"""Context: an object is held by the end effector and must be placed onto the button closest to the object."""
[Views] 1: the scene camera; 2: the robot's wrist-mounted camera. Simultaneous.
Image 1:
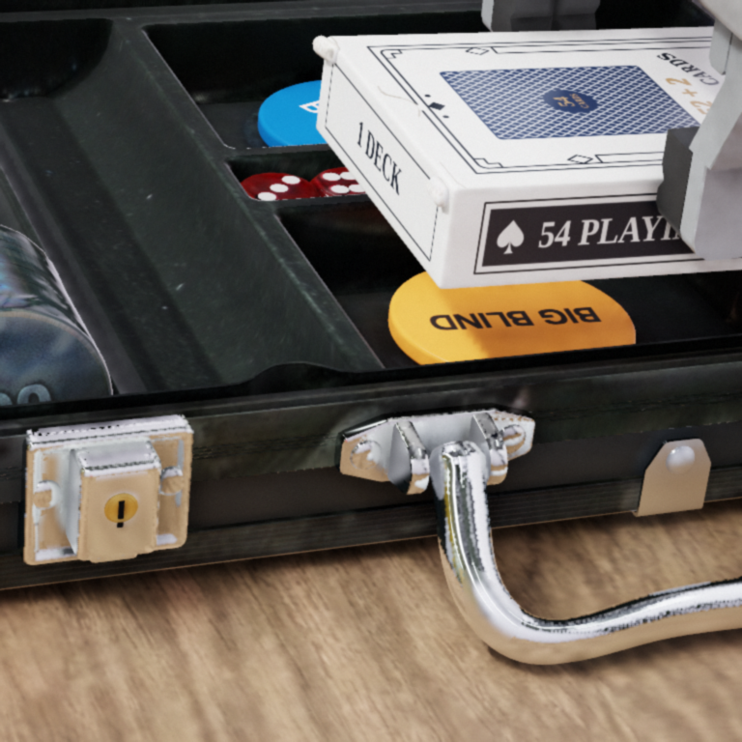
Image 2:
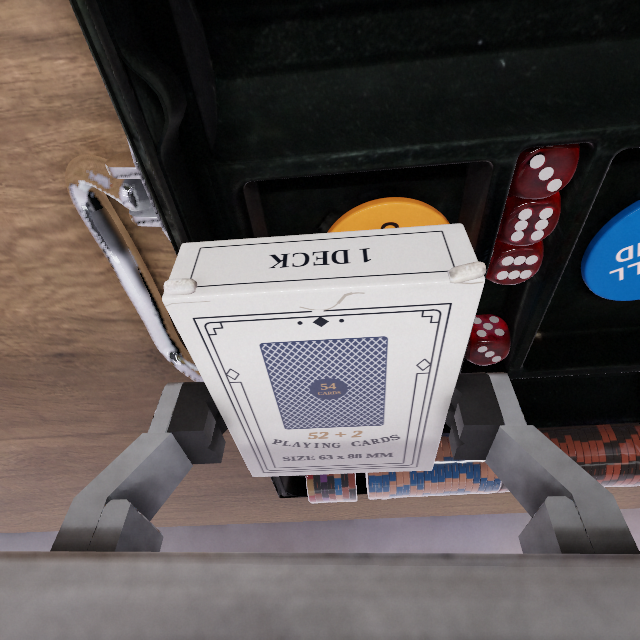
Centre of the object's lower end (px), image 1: [601, 193]
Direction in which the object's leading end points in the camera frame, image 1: [-0.12, 0.86, 0.49]

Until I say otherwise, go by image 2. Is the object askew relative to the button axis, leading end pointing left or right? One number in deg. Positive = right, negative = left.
1

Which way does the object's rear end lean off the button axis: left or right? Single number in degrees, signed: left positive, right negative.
1

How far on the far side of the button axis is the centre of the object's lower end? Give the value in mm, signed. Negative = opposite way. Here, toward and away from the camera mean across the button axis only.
1.8

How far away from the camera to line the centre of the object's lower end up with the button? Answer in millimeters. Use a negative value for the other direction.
-1.8

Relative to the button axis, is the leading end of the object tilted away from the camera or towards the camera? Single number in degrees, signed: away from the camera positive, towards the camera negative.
-1
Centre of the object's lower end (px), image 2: [331, 353]
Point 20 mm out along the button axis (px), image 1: [526, 225]

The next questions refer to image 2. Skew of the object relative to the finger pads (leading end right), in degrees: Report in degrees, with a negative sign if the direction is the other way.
-1

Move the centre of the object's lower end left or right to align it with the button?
Right

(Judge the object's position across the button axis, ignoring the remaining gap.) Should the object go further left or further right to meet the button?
right
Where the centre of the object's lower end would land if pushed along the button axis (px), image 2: [328, 275]
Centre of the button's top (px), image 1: [513, 316]
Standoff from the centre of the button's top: 36.6 mm
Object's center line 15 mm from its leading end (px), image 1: [615, 118]
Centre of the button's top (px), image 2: [387, 264]
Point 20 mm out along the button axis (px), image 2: [395, 303]
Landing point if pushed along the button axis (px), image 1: [573, 368]
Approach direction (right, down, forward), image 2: [-0.01, -0.72, 0.69]

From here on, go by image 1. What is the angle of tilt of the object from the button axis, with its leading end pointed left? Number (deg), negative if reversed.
1

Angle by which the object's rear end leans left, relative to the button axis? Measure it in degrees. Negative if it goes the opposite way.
-1

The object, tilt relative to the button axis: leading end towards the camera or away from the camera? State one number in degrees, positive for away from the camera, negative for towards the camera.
0
